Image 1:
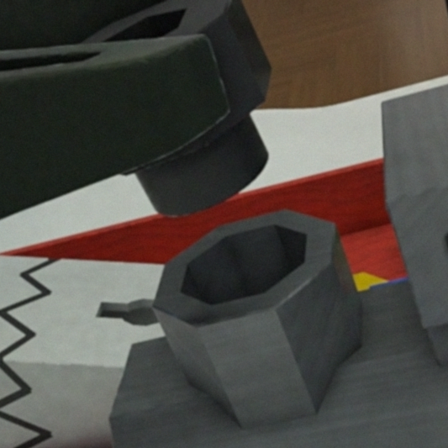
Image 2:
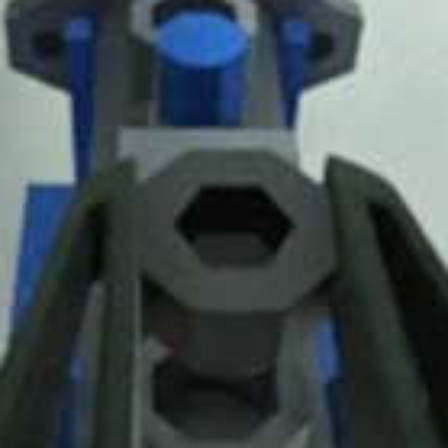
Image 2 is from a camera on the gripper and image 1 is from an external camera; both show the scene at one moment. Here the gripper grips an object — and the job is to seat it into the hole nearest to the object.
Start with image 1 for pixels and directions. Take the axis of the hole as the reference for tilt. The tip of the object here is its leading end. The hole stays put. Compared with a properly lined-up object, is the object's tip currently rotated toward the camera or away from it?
The tip is rotated 2° toward the camera.
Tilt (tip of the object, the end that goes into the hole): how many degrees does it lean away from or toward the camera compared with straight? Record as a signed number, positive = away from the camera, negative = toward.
-2°
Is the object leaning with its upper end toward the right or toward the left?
Its upper end is leaning toward the left.
